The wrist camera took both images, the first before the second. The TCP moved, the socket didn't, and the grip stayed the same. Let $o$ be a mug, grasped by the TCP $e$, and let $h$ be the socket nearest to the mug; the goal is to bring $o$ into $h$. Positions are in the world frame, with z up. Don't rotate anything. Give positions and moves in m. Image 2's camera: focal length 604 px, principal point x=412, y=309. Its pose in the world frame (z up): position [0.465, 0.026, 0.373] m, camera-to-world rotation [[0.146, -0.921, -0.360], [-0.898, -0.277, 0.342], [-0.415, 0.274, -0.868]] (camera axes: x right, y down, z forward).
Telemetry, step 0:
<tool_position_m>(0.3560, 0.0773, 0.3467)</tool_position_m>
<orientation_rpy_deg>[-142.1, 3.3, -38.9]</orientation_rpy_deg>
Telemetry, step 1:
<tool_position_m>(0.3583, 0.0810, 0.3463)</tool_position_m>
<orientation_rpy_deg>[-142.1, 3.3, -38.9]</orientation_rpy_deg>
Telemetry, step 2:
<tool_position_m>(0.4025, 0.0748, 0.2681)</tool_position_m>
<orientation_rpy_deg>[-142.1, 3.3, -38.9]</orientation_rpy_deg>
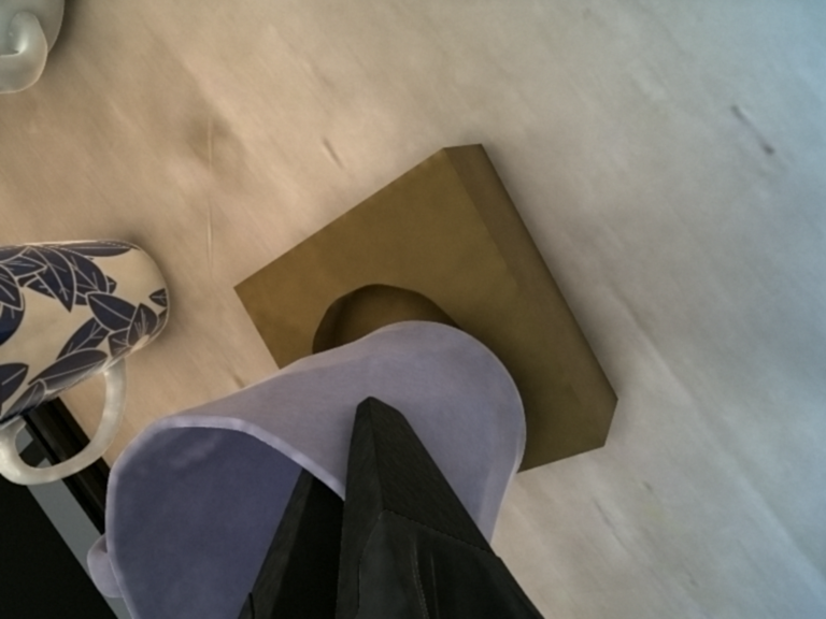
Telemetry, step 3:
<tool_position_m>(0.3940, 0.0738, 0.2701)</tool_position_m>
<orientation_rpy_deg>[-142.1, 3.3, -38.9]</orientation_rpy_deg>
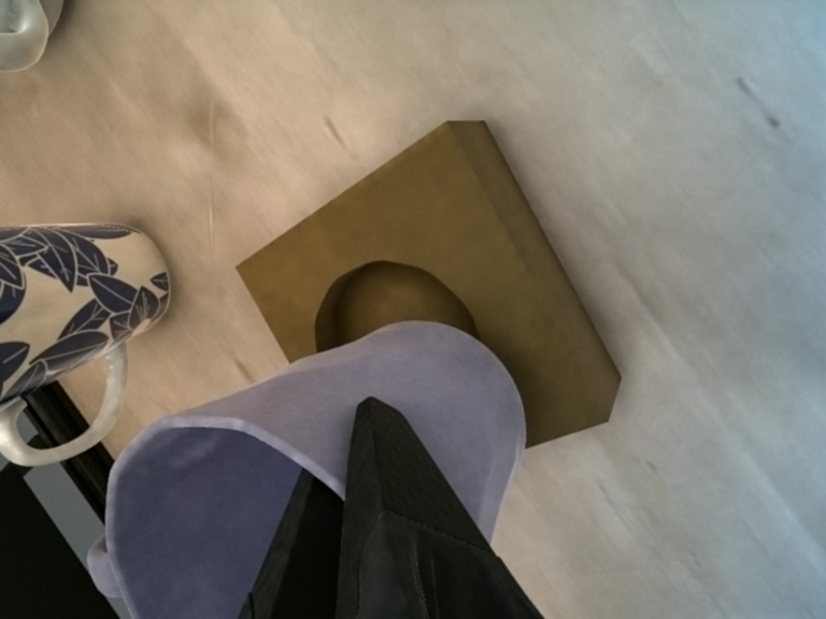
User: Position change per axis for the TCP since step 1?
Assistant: (0.0357, -0.0072, -0.0762)
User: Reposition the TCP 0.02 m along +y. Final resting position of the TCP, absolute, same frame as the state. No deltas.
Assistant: (0.3940, 0.0938, 0.2701)
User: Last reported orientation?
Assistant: [-142.1, 3.3, -38.9]
